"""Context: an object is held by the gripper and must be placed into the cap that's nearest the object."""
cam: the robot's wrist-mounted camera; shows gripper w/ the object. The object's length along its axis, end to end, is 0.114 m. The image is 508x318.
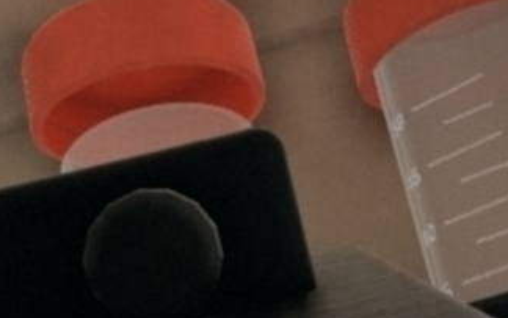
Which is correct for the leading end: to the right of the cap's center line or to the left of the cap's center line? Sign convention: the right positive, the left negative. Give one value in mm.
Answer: 0
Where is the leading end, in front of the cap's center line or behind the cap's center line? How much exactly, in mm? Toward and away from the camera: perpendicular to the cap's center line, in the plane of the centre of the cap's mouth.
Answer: Behind, 4 mm
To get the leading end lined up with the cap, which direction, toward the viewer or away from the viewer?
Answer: Toward
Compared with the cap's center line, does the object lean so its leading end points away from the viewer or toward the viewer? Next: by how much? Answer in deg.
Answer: Away, 7.1°
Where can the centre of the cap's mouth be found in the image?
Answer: (150, 119)
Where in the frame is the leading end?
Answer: (161, 160)
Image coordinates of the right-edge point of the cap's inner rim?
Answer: (257, 99)
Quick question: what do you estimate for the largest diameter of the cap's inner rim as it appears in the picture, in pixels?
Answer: 218 px
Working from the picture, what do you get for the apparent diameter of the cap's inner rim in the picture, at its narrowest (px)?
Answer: 95 px
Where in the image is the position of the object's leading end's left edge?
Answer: (63, 179)
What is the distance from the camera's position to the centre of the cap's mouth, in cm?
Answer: 14.7 cm
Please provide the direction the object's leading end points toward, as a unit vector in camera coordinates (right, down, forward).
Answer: [-0.21, -0.90, 0.38]
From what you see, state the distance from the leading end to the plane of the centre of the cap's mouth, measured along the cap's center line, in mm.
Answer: 5 mm
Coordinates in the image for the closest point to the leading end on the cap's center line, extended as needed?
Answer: (156, 150)
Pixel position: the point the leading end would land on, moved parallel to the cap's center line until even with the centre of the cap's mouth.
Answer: (155, 130)
